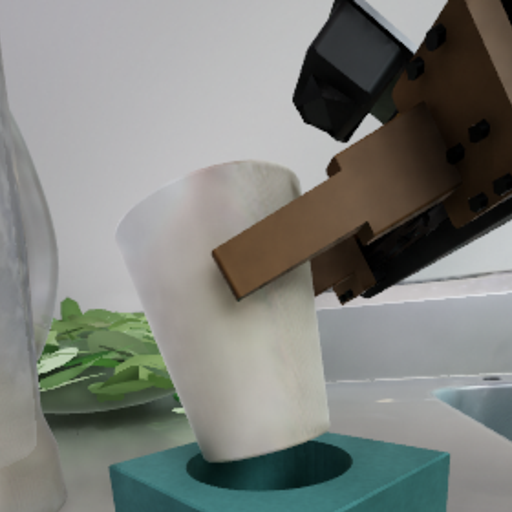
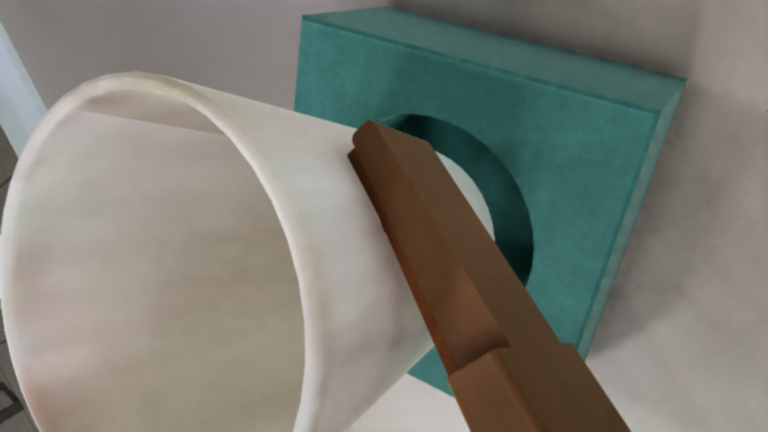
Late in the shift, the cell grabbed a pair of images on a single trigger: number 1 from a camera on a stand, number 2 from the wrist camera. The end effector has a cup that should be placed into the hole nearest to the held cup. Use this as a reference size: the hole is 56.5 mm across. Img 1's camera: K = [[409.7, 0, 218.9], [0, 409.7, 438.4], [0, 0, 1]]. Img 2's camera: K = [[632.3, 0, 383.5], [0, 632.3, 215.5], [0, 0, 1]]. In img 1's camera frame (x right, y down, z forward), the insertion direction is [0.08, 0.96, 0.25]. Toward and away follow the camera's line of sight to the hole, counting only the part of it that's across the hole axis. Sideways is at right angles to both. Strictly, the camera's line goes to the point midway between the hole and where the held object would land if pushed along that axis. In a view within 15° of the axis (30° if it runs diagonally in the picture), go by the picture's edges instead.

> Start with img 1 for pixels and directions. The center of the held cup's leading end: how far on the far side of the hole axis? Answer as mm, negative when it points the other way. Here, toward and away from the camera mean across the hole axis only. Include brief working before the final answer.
Img 1: leading end at [266, 443], hole at [267, 459]
Img 2: leading end at [406, 240], hole at [418, 231]
Let g be the gap along the axis, d the offset away from img 1's camera, and s the offset to the right in img 1
s ≈ 0.0 mm
In img 1 it looks 5.6 mm out along the axis: 0.95 g + 0.31 d = 5.6
In img 2 it looks 3.4 mm out along the axis: 0.57 g - 0.81 d + 0.1 s = 3.4
Solving: g = 5.9 mm, d = 0.0 mm
=> 0.0
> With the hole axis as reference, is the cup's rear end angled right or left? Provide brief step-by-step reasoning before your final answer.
Leading end at [266, 443]
50 mm back along its center line: [228, 298]
If it were straight, that would be at [258, 289]
The difference has a component of 31.8 px left
At about 3.12 px/mm, that's 31.8 / 3.12 = 10.2 mm
Its rear end leans asin(10.2 / 50) = 12° that way, so its leading end points right
=> left
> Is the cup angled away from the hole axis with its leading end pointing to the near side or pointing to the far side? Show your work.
If it were straight, the cup would be seen about 74° from end-on
It's seen about 82° from end-on
Its rear end leans 82 - 74 = 8° to the far side, so its leading end points to the near side
=> near side
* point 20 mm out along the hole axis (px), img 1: [264, 402]
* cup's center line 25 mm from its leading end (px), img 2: [346, 254]
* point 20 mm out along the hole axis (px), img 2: [375, 262]
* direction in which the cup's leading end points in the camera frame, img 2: [0.51, -0.09, 0.86]
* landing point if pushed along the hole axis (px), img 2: [418, 231]
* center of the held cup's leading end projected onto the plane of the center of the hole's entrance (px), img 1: [267, 459]
